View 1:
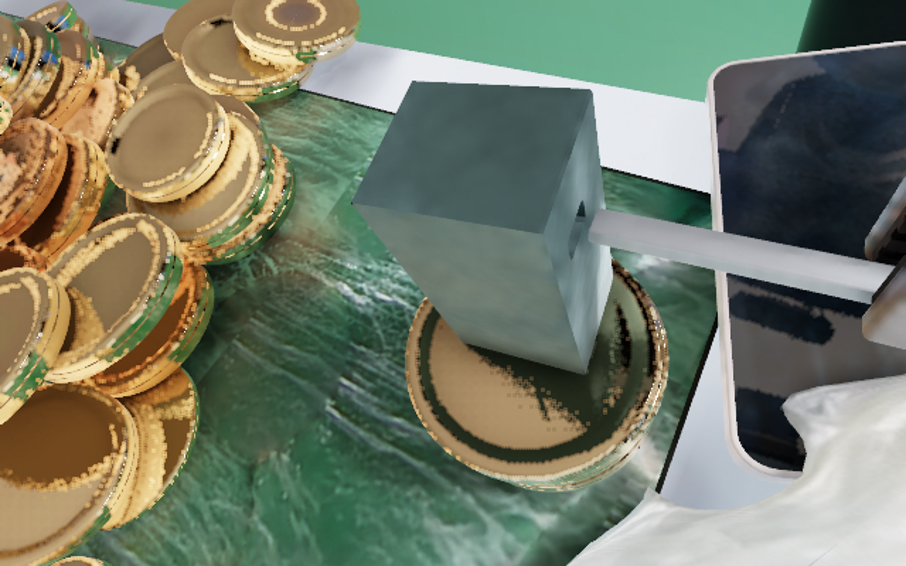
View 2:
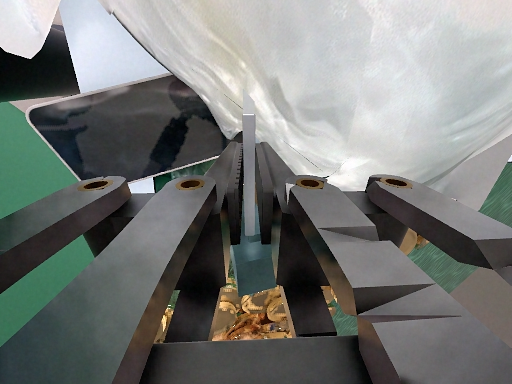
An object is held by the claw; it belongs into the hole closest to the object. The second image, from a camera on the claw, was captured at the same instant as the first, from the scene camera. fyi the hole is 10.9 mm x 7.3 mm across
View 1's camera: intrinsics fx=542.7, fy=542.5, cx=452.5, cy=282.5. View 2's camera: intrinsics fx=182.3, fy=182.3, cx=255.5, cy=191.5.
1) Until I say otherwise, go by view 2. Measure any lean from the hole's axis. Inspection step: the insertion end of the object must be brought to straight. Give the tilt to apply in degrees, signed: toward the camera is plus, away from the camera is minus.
-4°
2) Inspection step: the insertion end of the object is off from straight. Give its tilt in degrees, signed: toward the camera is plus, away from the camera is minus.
4°
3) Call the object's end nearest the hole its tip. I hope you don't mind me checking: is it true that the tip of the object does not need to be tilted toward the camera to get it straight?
Yes
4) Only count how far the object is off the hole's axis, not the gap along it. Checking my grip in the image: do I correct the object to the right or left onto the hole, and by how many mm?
Right, 4.1 mm
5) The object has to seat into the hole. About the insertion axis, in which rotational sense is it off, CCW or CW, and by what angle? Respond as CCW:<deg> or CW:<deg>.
CW:12
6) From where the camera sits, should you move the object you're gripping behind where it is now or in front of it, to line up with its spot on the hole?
In front
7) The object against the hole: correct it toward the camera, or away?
toward the camera
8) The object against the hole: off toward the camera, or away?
away
